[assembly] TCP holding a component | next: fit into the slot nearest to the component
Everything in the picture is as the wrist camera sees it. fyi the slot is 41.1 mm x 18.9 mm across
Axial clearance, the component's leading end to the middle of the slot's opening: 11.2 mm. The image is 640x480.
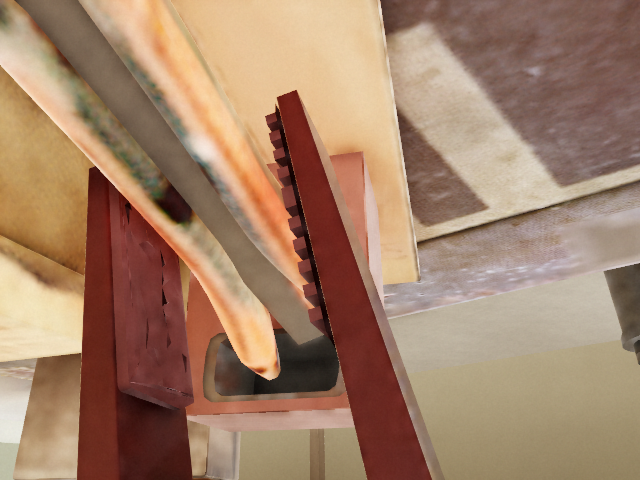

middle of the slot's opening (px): (275, 363)
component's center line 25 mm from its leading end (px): (286, 294)
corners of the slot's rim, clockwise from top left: (217, 338), (338, 329), (340, 390), (212, 396)
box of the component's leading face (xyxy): [251, 283, 383, 382]
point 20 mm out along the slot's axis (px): (255, 347)
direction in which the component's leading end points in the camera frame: [0.29, 0.54, 0.79]
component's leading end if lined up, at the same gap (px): (265, 354)
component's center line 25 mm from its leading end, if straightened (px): (293, 306)
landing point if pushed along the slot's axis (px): (322, 341)
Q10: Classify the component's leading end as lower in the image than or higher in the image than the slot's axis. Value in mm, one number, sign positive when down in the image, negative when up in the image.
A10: -6
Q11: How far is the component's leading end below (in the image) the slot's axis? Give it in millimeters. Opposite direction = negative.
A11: -6
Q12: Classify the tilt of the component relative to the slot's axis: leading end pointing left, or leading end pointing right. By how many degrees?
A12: right, 5°
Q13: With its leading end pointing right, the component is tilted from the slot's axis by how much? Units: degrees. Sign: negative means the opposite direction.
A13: +5
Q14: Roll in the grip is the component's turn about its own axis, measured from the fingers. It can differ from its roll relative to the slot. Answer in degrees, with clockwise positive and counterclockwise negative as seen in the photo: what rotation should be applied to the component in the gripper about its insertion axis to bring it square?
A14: +7°
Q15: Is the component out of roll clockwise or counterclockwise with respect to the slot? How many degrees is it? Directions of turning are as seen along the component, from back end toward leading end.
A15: counterclockwise, 18°
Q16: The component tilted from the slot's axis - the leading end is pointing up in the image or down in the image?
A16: down
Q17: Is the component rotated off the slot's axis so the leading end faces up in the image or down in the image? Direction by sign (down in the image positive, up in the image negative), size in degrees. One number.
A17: +8
